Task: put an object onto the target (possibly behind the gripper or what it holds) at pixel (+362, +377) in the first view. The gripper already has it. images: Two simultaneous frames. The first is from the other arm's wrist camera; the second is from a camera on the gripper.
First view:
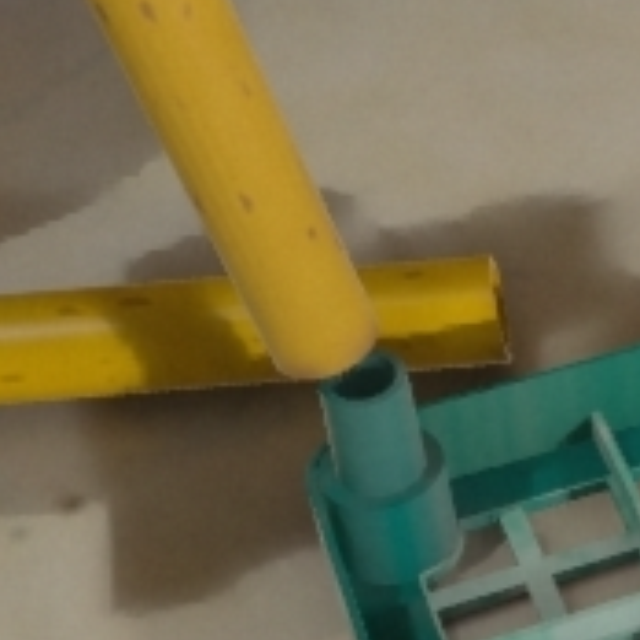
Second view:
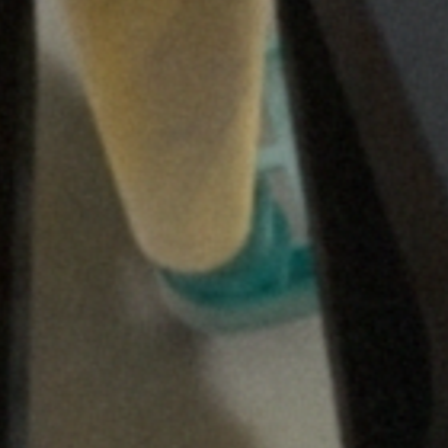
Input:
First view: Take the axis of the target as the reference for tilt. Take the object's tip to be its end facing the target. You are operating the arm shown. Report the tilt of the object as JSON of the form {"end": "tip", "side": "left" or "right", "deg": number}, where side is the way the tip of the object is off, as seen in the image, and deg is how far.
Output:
{"end": "tip", "side": "right", "deg": 10}

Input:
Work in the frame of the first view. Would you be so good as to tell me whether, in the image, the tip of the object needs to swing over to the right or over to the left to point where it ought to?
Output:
It needs to swing 10° over to the left.

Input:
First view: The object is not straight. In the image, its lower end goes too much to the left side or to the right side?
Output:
right

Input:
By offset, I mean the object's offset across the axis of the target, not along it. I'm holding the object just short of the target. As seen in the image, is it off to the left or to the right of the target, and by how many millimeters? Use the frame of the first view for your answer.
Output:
To the left, 4.8 mm

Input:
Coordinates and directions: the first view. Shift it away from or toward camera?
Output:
Toward

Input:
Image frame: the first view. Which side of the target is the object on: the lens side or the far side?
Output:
the far side
